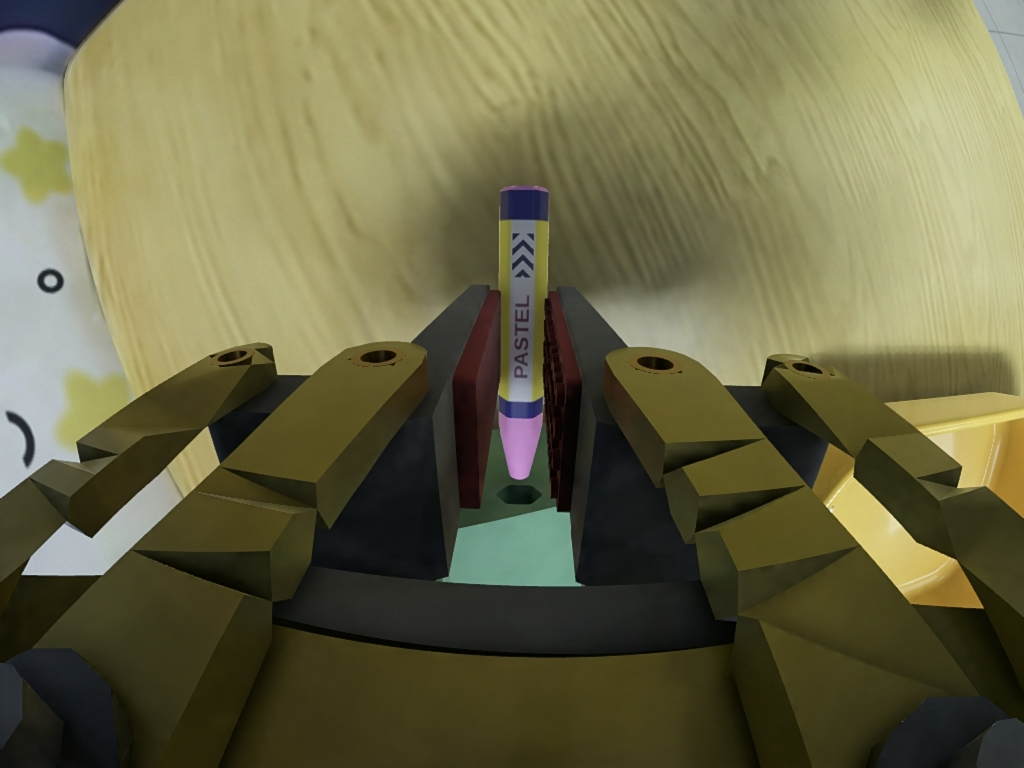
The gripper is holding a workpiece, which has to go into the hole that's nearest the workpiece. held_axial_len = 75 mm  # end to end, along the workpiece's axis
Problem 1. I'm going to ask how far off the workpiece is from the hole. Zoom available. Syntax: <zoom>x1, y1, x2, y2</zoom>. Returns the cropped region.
<zoom>420, 240, 700, 520</zoom>
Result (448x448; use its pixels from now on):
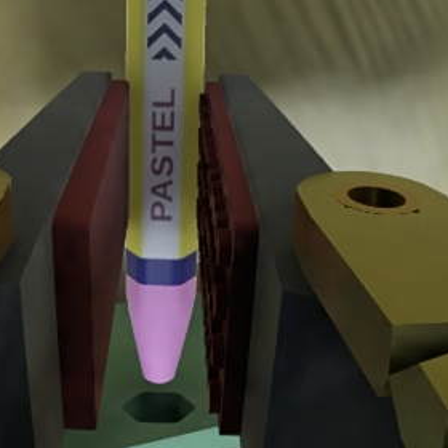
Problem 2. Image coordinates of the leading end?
(158, 378)
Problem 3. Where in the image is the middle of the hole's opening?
(159, 407)
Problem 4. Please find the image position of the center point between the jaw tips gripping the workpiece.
(163, 151)
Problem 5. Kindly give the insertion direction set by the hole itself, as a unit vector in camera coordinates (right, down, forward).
[0.00, 0.97, 0.24]
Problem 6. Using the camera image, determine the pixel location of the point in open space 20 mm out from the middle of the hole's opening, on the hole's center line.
(159, 296)
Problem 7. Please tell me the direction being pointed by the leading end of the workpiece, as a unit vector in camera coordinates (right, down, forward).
[-0.01, 0.95, 0.31]
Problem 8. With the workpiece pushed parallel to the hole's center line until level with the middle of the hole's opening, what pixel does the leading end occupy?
(158, 398)
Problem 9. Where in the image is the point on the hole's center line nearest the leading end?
(159, 385)
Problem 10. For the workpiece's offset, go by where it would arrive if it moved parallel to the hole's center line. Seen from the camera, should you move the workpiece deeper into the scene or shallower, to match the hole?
Shallower
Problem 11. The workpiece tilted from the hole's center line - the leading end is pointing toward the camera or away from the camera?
Away
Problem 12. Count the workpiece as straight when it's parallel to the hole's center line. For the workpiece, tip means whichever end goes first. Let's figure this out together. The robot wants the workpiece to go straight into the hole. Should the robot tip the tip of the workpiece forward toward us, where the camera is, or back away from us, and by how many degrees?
Forward toward us, 4 degrees.
